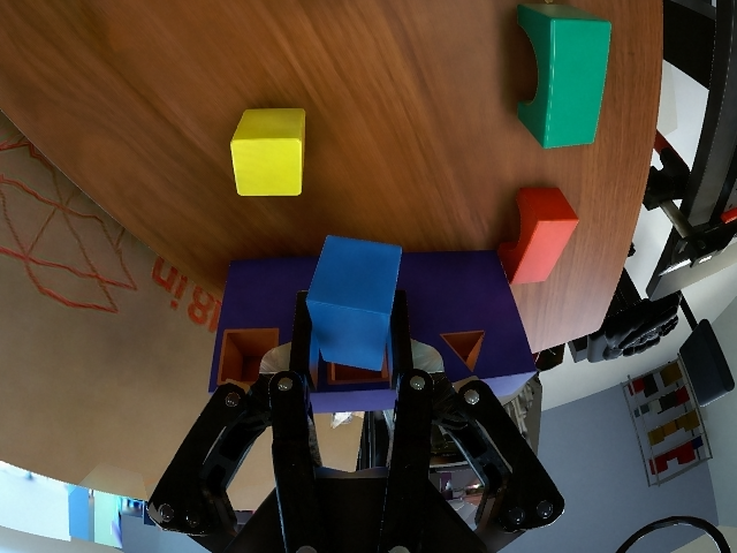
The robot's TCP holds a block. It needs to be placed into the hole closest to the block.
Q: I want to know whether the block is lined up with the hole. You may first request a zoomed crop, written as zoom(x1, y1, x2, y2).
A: zoom(220, 220, 450, 450)
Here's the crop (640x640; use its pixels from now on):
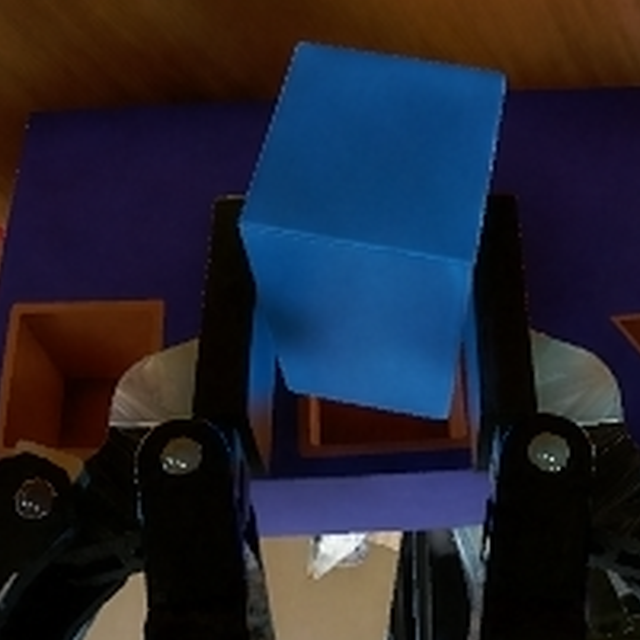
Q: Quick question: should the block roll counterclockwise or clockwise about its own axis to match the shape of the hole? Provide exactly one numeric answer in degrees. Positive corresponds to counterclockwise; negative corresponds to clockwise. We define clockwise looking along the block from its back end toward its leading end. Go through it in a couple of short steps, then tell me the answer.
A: Across its leading end, its midline runs from [306, 316] to [461, 345]
Matched to the hole, that would run from [303, 335] to [462, 326]
So it's rolled about 15° clockwise
So: 15
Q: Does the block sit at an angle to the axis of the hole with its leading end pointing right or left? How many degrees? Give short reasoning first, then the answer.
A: Leading end at [383, 331]
50 mm back along its center line: [378, 186]
If it were straight, that would be at [382, 165]
The difference has a component of 4.5 px left
At about 7.43 px/mm, that's 4.5 / 7.43 = 0.6 mm
Its back end leans asin(0.6 / 50) = 1° that way, so its leading end points right
So: right, 1°
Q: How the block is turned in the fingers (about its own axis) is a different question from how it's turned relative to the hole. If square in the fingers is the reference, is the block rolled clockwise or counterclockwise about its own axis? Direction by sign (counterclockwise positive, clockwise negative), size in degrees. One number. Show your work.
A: Across its leading end, its midline runs from [306, 316] to [461, 345]
Square in the fingers, that would run from [303, 332] to [462, 329]
So it's rolled about 12° clockwise
So: -12
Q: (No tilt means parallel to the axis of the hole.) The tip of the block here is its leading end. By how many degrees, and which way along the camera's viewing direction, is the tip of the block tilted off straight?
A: 4° away from the camera
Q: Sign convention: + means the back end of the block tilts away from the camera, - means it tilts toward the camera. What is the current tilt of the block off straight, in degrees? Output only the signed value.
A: -4
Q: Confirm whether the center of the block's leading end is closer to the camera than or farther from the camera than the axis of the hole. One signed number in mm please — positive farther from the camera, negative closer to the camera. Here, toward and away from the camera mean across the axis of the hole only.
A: 0.6
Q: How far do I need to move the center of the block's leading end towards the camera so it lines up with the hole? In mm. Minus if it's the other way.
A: 0.6
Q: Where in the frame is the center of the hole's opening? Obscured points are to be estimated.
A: [384, 369]
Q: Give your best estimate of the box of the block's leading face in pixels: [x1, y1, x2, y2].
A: [286, 246, 474, 422]
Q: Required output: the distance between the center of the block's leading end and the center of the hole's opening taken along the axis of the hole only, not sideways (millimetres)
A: 15.5 mm
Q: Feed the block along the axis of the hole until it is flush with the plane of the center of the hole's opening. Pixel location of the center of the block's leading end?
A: [383, 366]
